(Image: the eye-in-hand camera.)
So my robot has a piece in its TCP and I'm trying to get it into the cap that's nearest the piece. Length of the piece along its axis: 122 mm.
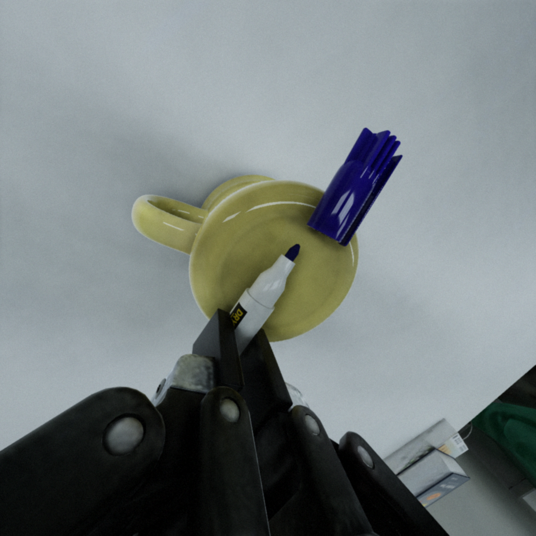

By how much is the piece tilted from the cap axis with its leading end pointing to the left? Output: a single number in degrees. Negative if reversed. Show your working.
Leading end at [299, 244]
30 mm back along its center line: [258, 301]
If it were straight, that would be at [266, 301]
The difference has a component of 6.3 px to the left
At about 2.23 px/mm, that's 6.3 / 2.23 = 2.8 mm
Its tail end leans asin(2.8 / 30) = 5° that way, so its leading end points to the right
So: -5
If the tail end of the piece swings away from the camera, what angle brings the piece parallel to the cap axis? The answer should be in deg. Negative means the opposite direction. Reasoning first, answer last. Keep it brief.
Leading end at [299, 244]
30 mm back along its center line: [258, 301]
If it were straight, that would be at [266, 301]
The difference has a component of 4.9 px nearer to the camera
At about 0.98 px/mm, that's 4.9 / 0.98 = 5.0 mm
Its tail end leans asin(5.0 / 30) = 10° that way, so its leading end points further from the camera
So: 10
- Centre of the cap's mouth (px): [322, 233]
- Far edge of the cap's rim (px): [322, 233]
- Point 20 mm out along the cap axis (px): [298, 274]
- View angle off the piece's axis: 86°
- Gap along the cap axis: 8.2 mm
